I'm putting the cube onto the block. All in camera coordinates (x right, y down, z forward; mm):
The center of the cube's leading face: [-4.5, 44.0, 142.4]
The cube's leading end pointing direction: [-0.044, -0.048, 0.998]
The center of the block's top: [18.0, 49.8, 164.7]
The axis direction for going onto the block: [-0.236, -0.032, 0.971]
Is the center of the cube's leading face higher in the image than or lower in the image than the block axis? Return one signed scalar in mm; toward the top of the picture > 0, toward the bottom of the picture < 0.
6.5
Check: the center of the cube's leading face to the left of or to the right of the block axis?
Left
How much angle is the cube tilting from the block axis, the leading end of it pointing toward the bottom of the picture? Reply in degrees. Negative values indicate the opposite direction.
-1
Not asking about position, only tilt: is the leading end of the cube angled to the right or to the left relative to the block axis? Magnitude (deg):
Right, 11 degrees
